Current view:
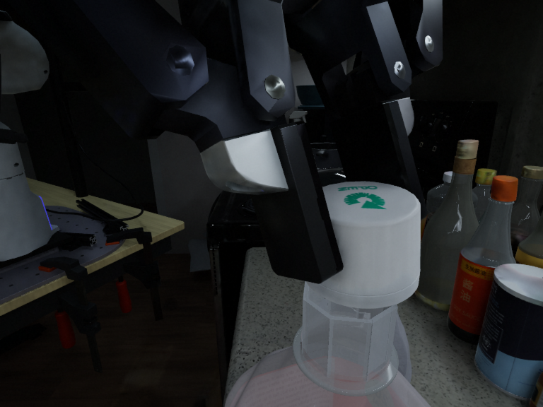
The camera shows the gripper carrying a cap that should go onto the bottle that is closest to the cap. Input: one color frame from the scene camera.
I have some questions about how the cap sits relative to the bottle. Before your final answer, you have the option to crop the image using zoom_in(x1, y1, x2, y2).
zoom_in(270, 150, 500, 380)
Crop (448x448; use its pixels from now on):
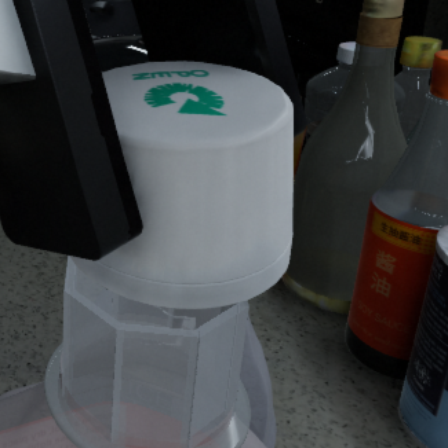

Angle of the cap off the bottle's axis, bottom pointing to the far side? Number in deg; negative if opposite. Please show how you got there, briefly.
If it were straight, the cap would be seen about 60° from end-on
It's seen about 55° from end-on
Its top leans 60 - 55 = 5° to the near side, so its bottom points to the far side
Answer: +5

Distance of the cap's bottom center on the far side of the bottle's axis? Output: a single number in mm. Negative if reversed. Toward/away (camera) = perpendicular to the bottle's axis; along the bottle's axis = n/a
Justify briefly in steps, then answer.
Bottom at (171, 236), bottle at (152, 276)
Gap along the axis ≈ 5.6 mm
Pushed straight on, it lands at (169, 267)
Its miss has a component of 11.5 px to the far side
Scale that way ≈ 3.67 px/mm
Offset = 11.5 / 3.67 = 3.1 mm
Answer: +3.1

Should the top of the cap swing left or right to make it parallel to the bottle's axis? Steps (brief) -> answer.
Bottom at (171, 236)
20 mm back along its center line: (173, 117)
If it were straight, that would be at (181, 113)
The difference has a component of 8.5 px left
At about 7.37 px/mm, that's 8.5 / 7.37 = 1.2 mm
Its top leans asin(1.2 / 20) = 3° that way, so its bottom points right
Answer: Right
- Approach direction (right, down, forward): [0.02, 0.94, 0.33]
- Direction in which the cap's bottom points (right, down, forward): [0.10, 0.92, 0.39]
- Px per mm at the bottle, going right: 6.8
